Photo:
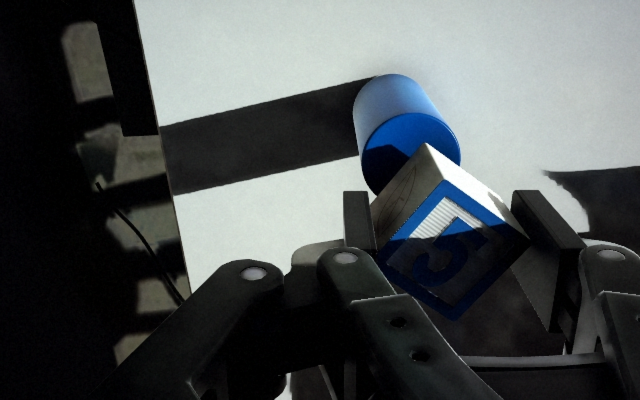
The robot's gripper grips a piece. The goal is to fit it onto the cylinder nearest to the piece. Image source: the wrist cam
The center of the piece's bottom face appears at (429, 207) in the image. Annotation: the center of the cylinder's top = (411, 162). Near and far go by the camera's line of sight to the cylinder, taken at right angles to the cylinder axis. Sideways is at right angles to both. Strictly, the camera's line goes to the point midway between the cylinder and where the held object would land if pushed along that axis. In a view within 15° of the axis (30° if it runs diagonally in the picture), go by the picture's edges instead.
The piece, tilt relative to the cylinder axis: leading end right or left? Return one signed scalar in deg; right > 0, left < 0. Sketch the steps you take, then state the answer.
Leading end at (429, 207)
20 mm back along its center line: (441, 237)
If it were straight, that would be at (440, 237)
The difference has a component of 0.9 px right
At about 3.82 px/mm, that's 0.9 / 3.82 = 0.2 mm
Its tail end leans asin(0.2 / 20) = 1° that way, so its leading end points left
=> -1
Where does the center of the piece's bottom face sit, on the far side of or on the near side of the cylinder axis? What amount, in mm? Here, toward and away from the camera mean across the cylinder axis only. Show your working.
Leading end at (429, 207), cylinder at (411, 162)
Gap along the axis ≈ 5.3 mm
Pushed straight on, it lands at (426, 200)
Its miss has a component of 41.1 px to the far side
Scale that way ≈ 3.09 px/mm
Offset = 41.1 / 3.09 = 13.3 mm
=> 13.3 mm to the far side
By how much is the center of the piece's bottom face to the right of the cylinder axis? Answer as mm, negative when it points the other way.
+0.4
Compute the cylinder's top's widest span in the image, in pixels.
101
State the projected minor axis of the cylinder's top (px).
93
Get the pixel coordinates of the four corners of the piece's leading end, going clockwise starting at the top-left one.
(425, 139), (500, 197), (433, 268), (358, 217)
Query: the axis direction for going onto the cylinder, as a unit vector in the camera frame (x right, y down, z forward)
[0.02, -0.39, 0.92]
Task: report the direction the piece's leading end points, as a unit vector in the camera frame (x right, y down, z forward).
[0.00, -0.39, 0.92]
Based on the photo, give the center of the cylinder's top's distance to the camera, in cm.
18.4 cm
